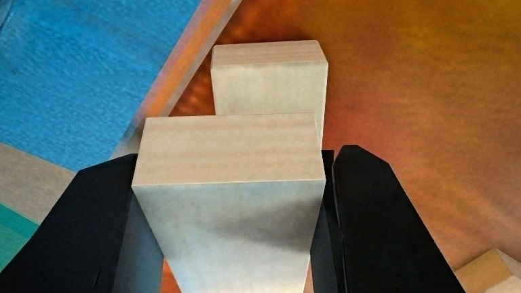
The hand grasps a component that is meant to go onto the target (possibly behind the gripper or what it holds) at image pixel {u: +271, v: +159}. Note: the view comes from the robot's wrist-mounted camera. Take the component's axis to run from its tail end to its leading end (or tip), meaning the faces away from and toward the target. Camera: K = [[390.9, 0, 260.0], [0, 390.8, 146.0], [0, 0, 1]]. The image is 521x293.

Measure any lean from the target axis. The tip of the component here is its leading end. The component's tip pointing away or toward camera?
toward
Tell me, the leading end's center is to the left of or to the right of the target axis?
left
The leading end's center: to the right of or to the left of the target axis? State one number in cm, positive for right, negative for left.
-0.9
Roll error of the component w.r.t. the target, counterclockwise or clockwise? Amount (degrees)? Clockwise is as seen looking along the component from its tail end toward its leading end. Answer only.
clockwise, 1°
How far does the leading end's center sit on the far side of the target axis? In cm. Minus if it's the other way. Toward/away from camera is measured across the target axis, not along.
-0.8
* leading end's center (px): x=239, y=205
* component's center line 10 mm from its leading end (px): x=239, y=245
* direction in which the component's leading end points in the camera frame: [-0.03, -0.77, 0.64]
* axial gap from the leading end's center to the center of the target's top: 2.5 cm
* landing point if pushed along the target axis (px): x=238, y=141
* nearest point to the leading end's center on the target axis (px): x=279, y=225
